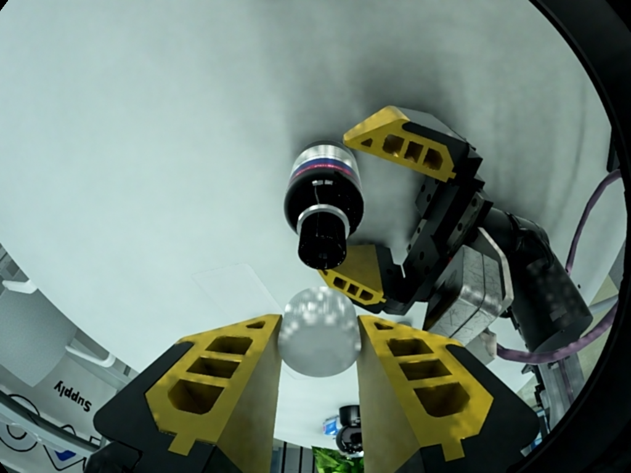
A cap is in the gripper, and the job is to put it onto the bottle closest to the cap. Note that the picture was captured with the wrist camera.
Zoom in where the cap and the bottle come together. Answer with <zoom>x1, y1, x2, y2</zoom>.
<zoom>220, 160, 410, 350</zoom>
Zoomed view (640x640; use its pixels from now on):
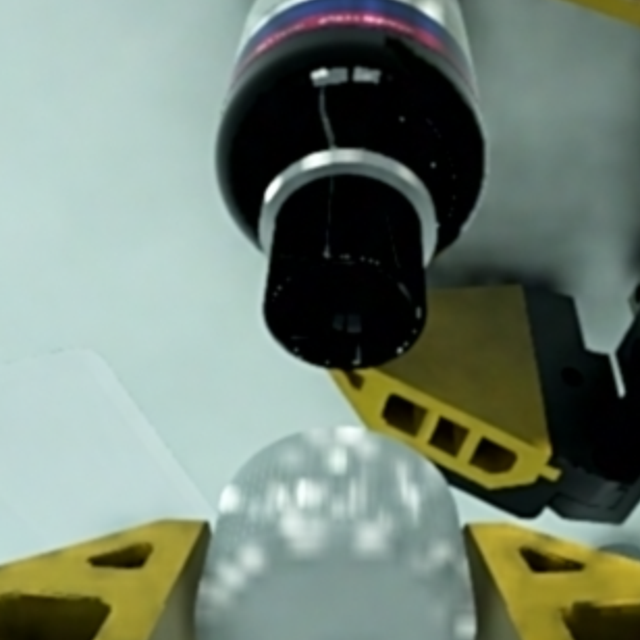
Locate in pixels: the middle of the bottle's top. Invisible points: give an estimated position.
(344, 314)
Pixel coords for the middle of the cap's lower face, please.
(338, 533)
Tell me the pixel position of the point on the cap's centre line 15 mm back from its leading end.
(335, 614)
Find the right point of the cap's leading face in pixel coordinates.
(459, 536)
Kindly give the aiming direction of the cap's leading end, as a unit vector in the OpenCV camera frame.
[0.04, -0.26, 0.96]
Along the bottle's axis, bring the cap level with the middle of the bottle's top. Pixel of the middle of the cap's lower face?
(347, 315)
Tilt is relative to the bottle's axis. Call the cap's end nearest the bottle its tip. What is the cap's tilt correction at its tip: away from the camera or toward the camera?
The tip needs 24° toward the camera.
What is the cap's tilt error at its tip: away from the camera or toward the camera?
The tip is off by 24° away from the camera.
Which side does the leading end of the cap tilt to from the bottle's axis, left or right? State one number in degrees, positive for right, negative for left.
0
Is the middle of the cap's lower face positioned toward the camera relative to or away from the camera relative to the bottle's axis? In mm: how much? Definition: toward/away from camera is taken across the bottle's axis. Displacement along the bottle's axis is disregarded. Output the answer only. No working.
0 mm
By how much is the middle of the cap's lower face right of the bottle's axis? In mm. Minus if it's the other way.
0
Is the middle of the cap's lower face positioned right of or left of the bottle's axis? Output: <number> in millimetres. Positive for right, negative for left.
0
